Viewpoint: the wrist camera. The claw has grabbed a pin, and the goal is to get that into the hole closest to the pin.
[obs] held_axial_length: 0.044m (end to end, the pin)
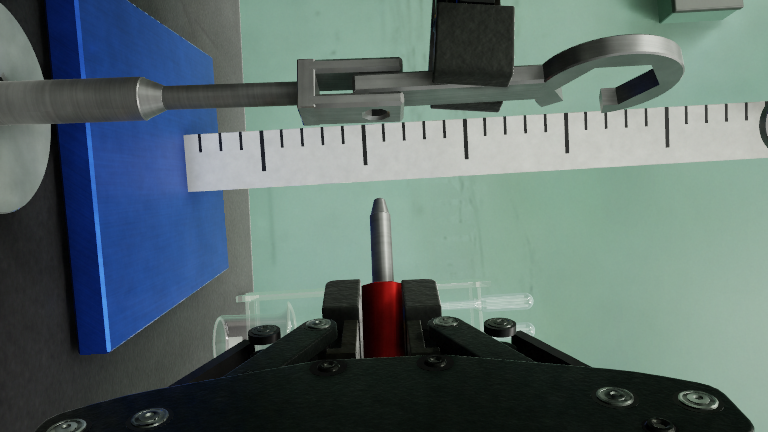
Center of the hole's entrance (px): [376, 114]
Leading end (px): [379, 199]
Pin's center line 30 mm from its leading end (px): [385, 322]
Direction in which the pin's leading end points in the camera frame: [-0.04, -0.94, 0.35]
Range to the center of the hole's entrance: 16.4 cm
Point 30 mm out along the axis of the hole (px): [379, 231]
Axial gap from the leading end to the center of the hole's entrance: 22.0 mm
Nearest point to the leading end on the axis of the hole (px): [378, 199]
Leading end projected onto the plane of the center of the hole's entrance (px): [376, 114]
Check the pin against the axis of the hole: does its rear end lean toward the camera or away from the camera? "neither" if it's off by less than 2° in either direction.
Toward
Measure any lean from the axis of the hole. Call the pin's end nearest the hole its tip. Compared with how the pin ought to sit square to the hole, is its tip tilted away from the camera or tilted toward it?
Away from the camera
